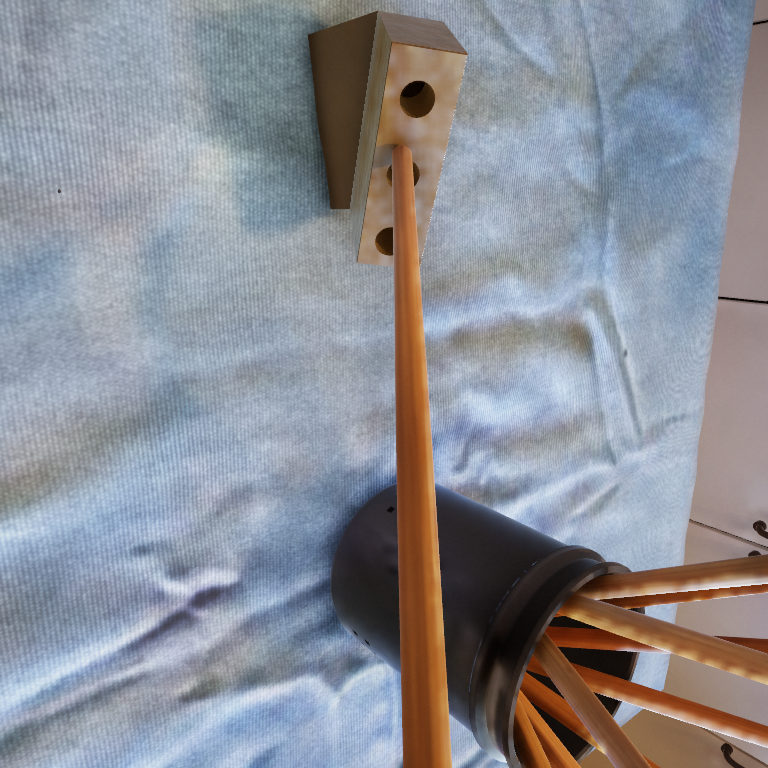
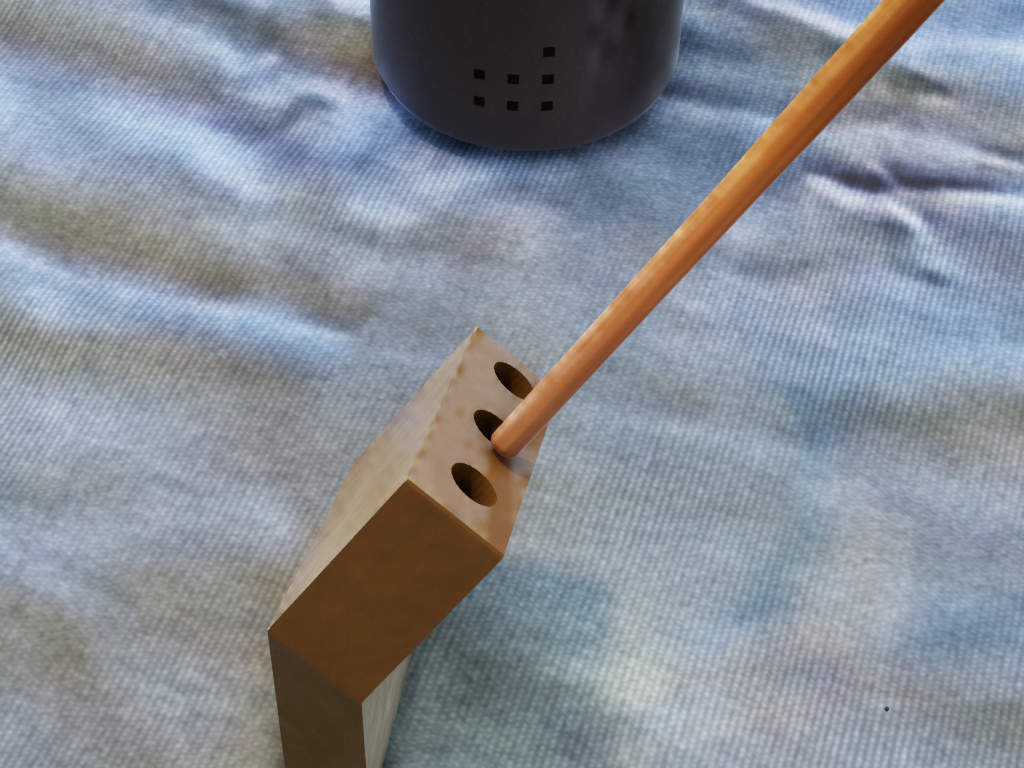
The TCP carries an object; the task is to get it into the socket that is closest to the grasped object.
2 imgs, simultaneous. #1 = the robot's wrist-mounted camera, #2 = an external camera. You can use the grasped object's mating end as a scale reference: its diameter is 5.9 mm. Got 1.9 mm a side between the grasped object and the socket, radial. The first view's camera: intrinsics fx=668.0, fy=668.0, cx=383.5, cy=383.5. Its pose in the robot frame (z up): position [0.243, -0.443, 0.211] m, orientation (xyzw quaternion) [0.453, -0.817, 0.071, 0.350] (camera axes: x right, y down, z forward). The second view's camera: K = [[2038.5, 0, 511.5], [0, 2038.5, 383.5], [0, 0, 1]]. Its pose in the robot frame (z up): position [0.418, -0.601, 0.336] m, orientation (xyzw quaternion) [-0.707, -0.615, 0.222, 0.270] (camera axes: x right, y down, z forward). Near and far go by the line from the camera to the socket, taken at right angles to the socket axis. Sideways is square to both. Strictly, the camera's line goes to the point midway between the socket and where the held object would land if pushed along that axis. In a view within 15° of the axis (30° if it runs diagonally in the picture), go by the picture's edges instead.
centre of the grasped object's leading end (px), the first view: (401, 151)
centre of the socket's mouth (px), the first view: (403, 175)
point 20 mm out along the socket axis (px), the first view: (412, 204)
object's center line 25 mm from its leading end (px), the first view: (404, 210)
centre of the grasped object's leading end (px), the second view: (499, 451)
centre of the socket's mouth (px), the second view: (495, 430)
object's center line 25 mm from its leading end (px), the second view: (596, 345)
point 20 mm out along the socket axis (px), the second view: (566, 353)
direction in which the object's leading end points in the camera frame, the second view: [-0.67, 0.73, 0.15]
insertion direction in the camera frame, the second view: [-0.62, 0.67, 0.41]
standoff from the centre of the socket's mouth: 1 mm
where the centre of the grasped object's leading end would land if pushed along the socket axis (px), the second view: (496, 453)
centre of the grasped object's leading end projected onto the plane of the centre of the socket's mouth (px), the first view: (401, 150)
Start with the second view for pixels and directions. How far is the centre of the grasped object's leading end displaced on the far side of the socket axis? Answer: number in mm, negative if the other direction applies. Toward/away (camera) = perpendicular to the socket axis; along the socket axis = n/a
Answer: -7
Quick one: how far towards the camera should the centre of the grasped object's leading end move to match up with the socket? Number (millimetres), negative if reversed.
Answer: -7
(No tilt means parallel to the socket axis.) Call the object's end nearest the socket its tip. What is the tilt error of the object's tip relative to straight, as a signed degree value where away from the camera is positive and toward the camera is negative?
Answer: -16.0°
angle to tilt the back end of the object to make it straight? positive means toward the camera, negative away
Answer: +16.0°
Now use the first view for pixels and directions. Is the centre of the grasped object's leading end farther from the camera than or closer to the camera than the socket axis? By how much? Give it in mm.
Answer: 7 mm closer
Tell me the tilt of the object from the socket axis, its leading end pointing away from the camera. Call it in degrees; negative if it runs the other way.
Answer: -13.2
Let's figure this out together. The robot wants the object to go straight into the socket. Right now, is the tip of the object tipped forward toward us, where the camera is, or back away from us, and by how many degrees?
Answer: Forward toward us, 13.2 degrees.
